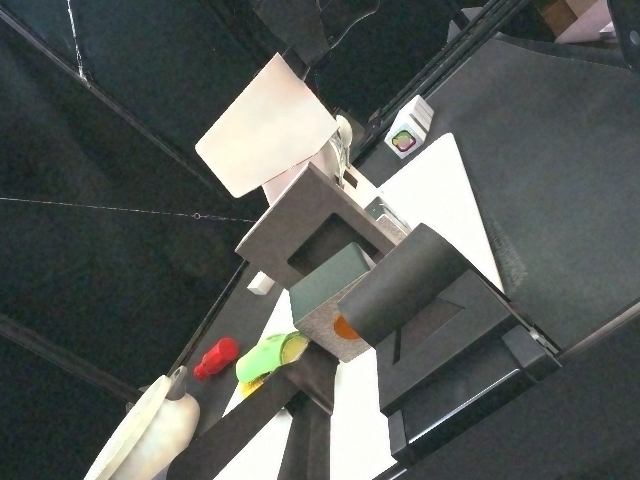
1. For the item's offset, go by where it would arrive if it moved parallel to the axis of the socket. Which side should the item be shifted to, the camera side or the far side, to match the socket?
The camera side, 1 mm.
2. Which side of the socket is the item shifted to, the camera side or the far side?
The far side, 1 mm.
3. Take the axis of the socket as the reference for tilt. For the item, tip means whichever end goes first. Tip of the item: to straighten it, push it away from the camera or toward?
Away
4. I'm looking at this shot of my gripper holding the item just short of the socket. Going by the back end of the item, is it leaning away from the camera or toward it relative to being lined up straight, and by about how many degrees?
Away from the camera, 11°
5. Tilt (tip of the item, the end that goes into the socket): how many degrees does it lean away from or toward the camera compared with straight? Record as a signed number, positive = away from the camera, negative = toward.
-11°
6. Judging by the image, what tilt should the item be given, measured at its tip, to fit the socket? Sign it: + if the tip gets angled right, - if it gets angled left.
11°
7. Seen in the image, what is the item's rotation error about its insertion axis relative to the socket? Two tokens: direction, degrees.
clockwise 9
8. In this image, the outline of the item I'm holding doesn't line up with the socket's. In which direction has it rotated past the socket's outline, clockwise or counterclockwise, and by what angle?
Clockwise, 9°.
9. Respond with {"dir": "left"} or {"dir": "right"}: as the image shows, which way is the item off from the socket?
{"dir": "right"}
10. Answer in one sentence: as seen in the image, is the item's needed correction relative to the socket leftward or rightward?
Its needed correction is leftward.
